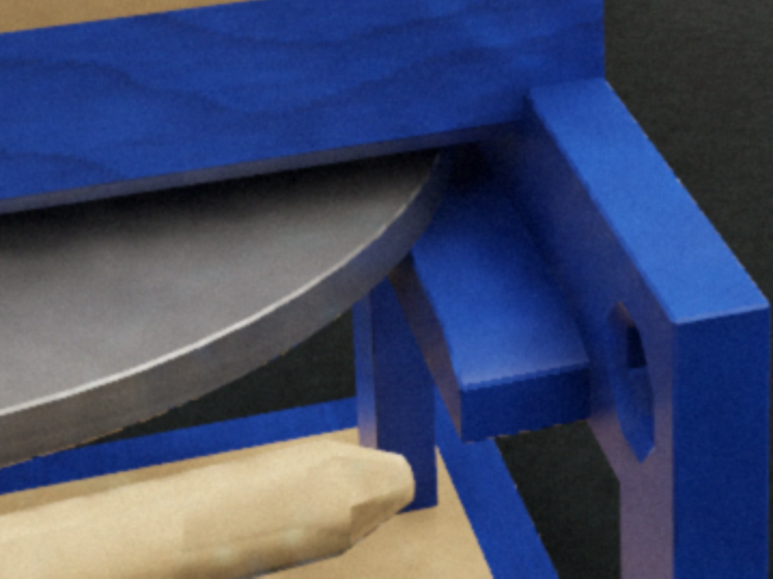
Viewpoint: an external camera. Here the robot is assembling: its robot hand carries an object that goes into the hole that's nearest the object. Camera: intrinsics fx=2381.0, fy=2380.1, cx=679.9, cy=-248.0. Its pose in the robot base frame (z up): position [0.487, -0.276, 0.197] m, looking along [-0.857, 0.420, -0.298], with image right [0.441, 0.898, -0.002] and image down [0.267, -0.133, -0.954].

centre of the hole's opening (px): (630,381)
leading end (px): (408,478)
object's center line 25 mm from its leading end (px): (77,560)
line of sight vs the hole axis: 76°
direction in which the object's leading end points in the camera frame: [0.89, -0.10, 0.44]
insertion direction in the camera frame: [0.95, -0.11, 0.31]
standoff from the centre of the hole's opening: 19.0 mm
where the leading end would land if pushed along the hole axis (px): (646,429)

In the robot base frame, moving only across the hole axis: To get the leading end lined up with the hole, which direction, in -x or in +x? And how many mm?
-x, 3.7 mm

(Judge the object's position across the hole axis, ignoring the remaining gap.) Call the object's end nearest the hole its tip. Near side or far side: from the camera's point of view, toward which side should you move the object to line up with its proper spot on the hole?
Far side

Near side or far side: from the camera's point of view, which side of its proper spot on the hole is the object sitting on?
Near side

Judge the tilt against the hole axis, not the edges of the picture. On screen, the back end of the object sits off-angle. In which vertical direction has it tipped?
Down

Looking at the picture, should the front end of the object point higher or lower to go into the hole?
lower

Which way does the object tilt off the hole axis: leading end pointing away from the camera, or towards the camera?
away

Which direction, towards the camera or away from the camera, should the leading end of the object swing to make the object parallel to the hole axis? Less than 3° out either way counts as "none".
towards

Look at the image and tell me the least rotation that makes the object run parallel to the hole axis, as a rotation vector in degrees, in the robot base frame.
[3, 0, -8]

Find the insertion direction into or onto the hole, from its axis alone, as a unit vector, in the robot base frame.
[0.12, 0.99, 0.01]

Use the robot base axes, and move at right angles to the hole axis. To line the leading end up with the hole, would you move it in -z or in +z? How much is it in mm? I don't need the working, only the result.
+z, 2.1 mm

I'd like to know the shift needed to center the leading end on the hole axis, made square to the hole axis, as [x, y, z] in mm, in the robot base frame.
[-3.7, 0.4, 2.1]
